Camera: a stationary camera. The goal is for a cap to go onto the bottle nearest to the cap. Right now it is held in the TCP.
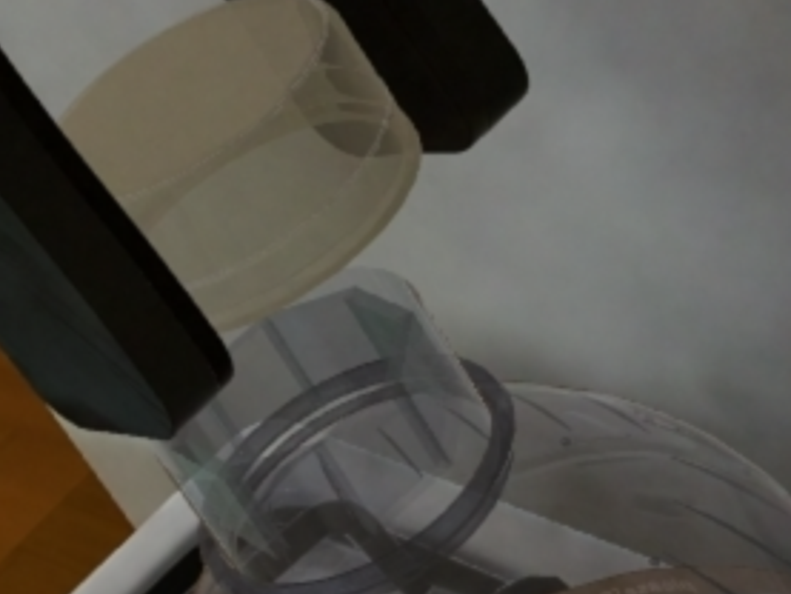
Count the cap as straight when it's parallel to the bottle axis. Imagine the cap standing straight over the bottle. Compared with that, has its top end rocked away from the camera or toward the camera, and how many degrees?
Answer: Away from the camera, 2 degrees.

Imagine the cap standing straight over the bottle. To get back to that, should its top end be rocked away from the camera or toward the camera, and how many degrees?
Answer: Toward the camera, 2 degrees.

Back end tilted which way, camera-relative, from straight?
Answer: Away from the camera.

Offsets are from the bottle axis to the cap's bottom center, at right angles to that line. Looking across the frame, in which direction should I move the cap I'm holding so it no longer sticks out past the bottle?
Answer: To the left.
